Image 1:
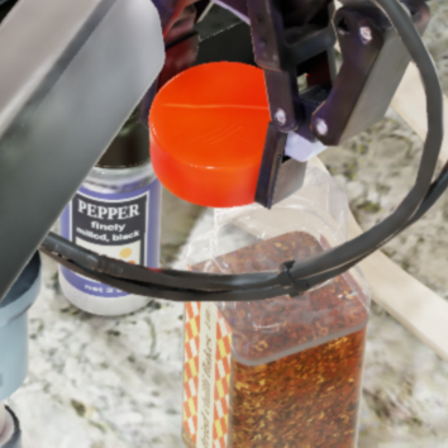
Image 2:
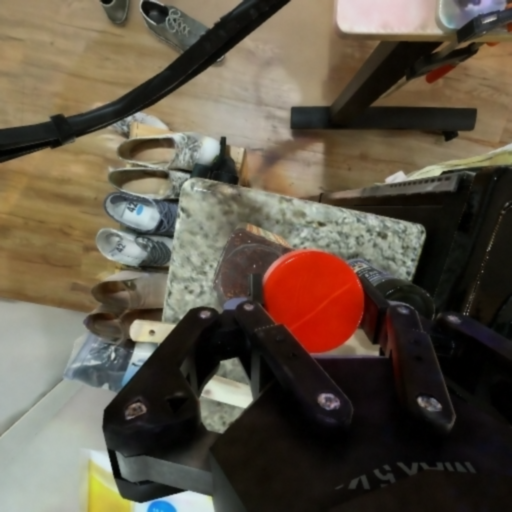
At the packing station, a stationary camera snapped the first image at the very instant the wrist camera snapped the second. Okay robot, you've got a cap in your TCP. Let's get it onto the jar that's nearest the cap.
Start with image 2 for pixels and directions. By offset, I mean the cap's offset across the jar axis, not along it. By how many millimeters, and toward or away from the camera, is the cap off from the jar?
9.9 mm away from the camera.
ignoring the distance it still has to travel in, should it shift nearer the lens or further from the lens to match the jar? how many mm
nearer the lens, 9.9 mm
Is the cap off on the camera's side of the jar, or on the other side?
the other side
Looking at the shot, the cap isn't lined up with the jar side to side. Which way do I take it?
Left
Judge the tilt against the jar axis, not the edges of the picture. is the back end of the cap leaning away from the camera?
no
